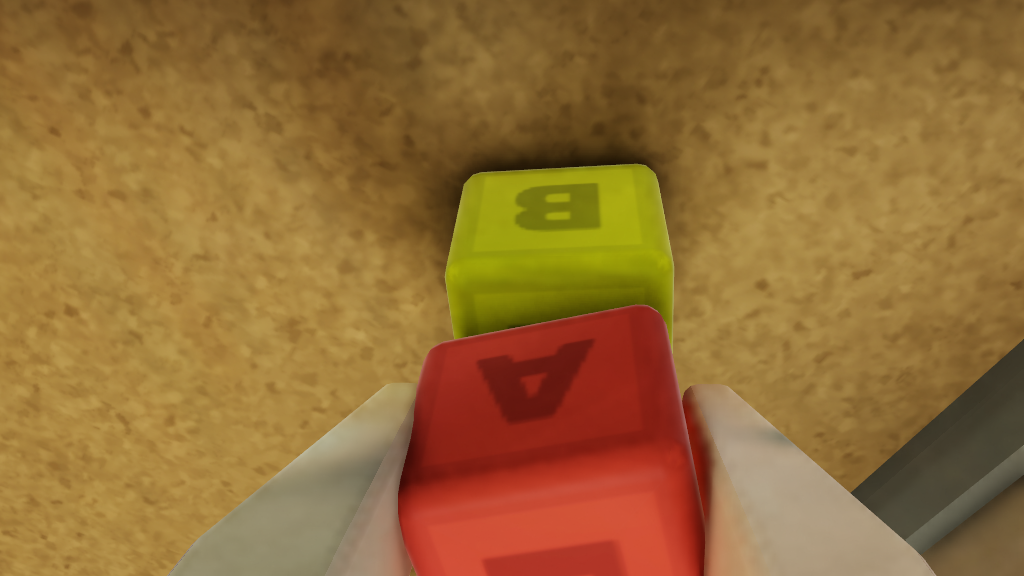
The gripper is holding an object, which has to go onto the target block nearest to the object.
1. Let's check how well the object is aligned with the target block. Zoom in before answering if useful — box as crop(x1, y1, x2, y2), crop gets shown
crop(380, 66, 890, 576)
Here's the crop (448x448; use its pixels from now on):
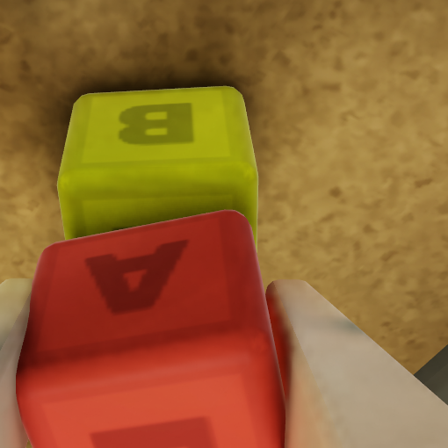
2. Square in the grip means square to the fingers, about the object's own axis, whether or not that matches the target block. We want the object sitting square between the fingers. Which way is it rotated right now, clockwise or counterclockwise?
Right now it's rotated counterclockwise, by 13°.
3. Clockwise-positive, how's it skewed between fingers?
-13°
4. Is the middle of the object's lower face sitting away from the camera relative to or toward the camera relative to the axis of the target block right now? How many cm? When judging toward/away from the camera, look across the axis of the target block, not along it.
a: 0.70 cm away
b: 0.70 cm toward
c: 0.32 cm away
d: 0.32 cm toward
c
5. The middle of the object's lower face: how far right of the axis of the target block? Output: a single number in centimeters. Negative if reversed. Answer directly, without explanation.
0.03
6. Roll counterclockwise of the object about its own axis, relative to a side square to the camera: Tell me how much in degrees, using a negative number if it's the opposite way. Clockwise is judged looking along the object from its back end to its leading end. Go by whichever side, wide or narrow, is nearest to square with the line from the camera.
13
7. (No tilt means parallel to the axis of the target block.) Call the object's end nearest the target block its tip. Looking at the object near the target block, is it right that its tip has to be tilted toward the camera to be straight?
Yes
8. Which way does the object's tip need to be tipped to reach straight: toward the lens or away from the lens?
Toward the lens, by 5°.
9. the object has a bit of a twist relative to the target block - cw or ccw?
ccw
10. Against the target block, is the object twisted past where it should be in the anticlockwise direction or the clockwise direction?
anticlockwise
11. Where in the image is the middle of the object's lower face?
x=162, y=304
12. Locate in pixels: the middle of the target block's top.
x=160, y=256
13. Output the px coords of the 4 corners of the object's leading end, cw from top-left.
x=41, y=240, x=241, y=202, x=274, y=363, x=93, y=391
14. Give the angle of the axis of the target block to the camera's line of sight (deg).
38 degrees
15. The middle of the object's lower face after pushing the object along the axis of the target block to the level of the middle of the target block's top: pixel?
x=162, y=271
